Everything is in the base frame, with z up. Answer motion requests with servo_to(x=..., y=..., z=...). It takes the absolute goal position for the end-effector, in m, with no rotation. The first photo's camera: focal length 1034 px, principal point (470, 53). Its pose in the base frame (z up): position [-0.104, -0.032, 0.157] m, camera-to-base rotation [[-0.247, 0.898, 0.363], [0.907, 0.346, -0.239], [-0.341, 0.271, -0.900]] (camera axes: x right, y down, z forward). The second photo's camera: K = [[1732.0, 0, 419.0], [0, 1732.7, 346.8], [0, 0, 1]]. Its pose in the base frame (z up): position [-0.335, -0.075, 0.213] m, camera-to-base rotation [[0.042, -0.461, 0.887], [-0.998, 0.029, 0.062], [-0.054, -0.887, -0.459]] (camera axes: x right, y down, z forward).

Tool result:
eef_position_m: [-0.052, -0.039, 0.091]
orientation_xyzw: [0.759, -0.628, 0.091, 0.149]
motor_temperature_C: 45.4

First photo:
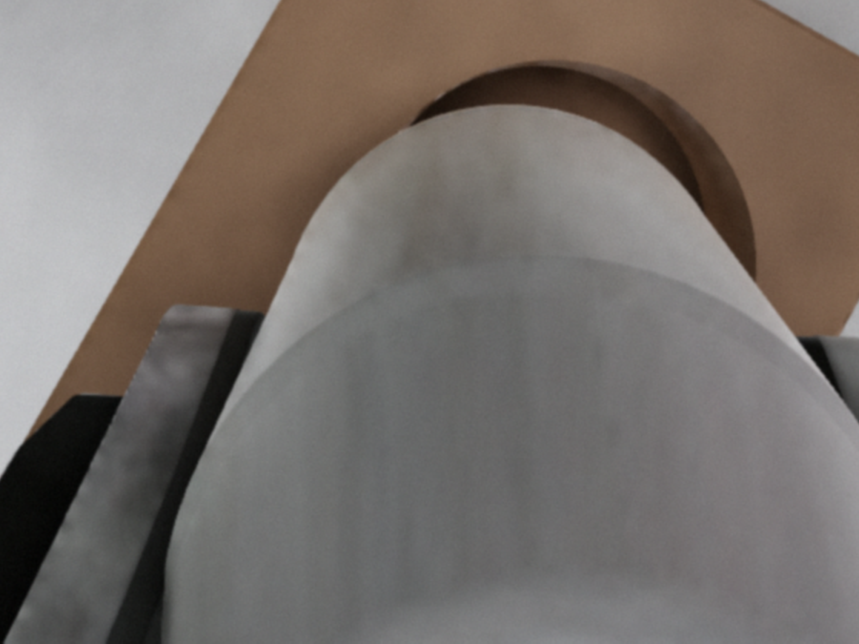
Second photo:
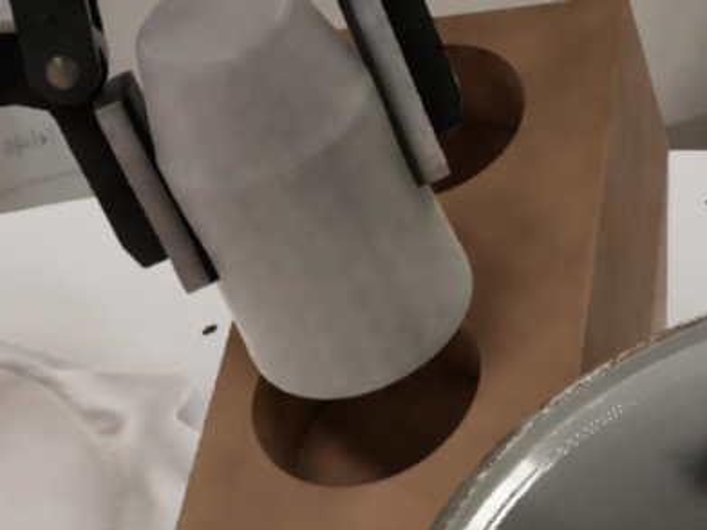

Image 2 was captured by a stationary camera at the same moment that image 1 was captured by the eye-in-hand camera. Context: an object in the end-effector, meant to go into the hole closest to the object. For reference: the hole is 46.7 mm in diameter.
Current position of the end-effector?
[-0.052, -0.039, 0.091]
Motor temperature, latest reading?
45.4 C
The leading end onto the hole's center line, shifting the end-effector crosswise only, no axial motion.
servo_to(x=-0.057, y=-0.035, z=0.088)
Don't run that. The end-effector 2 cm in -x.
servo_to(x=-0.072, y=-0.039, z=0.091)
